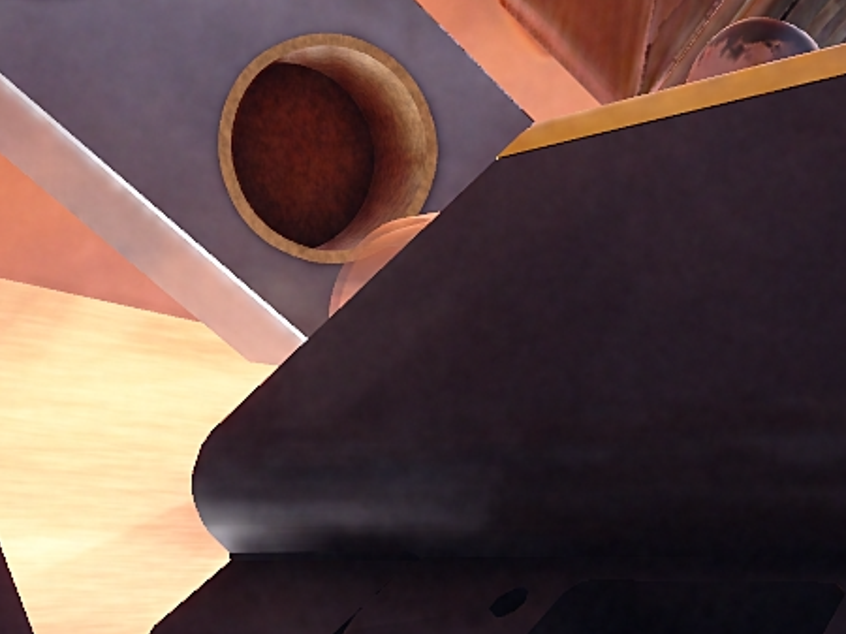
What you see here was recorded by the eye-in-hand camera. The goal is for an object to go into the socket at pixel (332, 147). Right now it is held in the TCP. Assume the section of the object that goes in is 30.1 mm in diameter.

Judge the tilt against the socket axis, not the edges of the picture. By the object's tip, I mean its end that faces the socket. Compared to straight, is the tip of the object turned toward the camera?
Yes
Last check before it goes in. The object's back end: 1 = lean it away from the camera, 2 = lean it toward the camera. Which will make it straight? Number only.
2
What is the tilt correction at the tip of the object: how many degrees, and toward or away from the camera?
9° away from the camera
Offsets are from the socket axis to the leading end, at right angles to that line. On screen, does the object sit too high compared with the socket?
No
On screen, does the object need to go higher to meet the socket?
Yes
